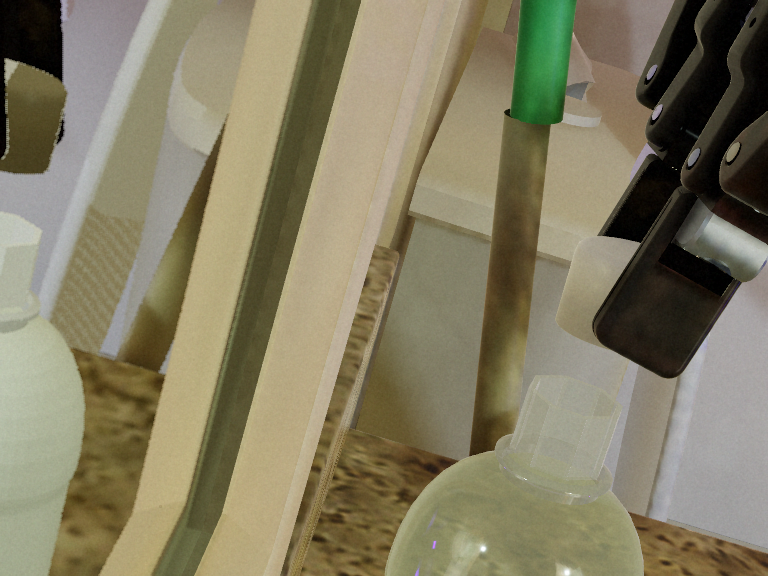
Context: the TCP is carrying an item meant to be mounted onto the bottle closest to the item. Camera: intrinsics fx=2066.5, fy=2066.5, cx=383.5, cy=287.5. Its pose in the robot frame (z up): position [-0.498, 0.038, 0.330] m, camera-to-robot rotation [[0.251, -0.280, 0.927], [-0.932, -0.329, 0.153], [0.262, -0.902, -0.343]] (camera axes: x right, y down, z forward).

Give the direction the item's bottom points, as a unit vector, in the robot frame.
[-0.08, -0.06, -1.00]
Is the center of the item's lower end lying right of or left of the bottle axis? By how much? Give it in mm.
right, 4.1 mm
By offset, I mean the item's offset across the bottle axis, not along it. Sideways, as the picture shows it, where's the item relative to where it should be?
Too far right
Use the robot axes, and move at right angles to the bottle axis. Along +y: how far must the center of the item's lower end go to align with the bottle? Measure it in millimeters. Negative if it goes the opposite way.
4.3
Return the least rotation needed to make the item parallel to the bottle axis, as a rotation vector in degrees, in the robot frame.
[3, -5, 0]
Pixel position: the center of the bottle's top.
(576, 396)
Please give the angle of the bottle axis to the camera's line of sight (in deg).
69°
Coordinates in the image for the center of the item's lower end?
(616, 335)
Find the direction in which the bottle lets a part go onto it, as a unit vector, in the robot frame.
[0.00, 0.00, -1.00]
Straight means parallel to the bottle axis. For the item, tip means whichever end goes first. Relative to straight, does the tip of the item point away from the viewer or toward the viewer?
toward
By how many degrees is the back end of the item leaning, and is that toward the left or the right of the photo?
3°, toward the left.
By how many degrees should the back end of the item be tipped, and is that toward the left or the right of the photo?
3°, toward the right.
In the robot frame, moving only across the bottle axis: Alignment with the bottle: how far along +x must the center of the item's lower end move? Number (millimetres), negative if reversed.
3.5
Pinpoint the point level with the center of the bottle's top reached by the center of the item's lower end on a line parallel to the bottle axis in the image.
(591, 408)
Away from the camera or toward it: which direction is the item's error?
Toward the camera.
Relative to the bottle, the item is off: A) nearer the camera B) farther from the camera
A
